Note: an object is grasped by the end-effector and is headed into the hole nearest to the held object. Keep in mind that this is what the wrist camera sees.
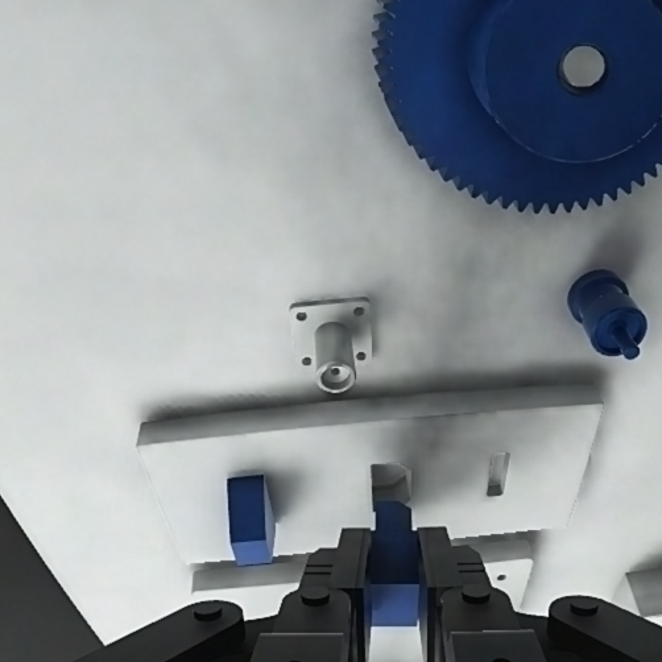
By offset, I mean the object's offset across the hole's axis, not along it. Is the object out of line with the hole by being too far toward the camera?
No
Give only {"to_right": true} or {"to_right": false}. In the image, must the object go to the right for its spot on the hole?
{"to_right": true}
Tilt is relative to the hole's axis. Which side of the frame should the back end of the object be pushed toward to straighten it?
Right
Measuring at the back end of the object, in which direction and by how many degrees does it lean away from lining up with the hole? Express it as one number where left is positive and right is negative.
+6°
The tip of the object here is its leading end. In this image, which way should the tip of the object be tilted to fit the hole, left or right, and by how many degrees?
Left, 6 degrees
